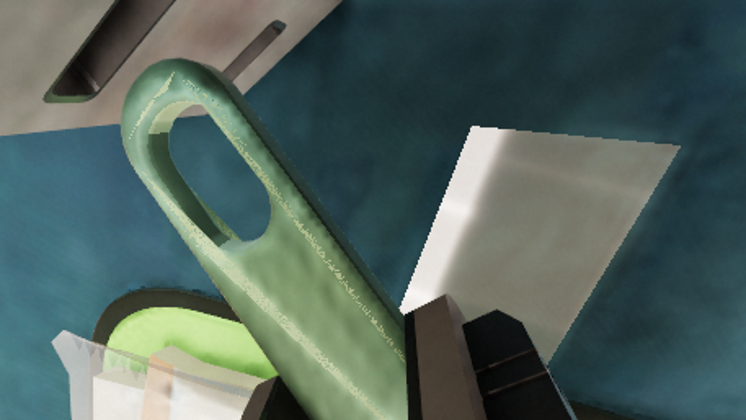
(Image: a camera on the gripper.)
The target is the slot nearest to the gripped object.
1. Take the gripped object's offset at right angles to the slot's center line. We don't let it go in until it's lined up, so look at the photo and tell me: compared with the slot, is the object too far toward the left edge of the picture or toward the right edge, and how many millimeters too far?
Toward the right edge, 0.7 mm
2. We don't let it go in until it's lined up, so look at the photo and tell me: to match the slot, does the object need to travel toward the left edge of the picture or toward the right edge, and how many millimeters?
Toward the left edge, 0.7 mm
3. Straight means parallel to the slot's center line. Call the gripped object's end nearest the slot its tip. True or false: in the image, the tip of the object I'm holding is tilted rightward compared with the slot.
True
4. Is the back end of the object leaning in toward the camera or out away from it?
toward
